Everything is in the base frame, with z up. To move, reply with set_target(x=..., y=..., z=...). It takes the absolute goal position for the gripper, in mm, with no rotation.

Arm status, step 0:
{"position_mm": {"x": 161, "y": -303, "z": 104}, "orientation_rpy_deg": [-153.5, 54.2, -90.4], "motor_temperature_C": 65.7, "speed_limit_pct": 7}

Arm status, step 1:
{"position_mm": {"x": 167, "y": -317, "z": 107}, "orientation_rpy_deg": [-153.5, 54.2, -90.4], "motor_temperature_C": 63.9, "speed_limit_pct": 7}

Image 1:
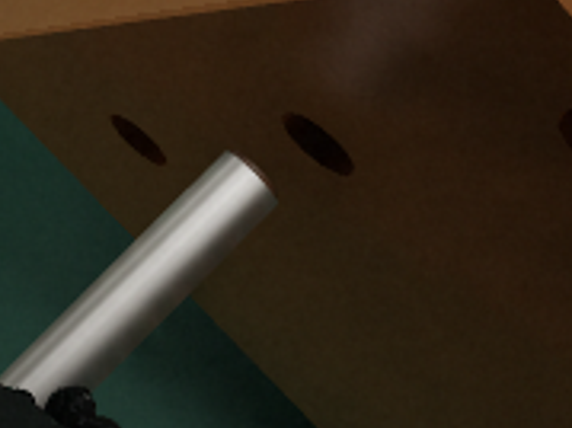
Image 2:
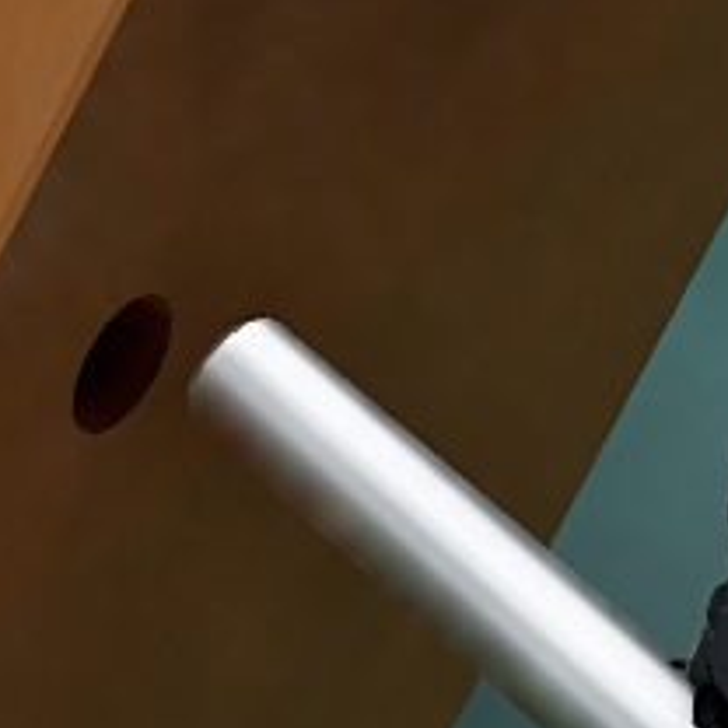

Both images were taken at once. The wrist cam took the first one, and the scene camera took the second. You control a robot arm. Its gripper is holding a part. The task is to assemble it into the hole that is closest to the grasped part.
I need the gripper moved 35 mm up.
set_target(x=167, y=-317, z=142)
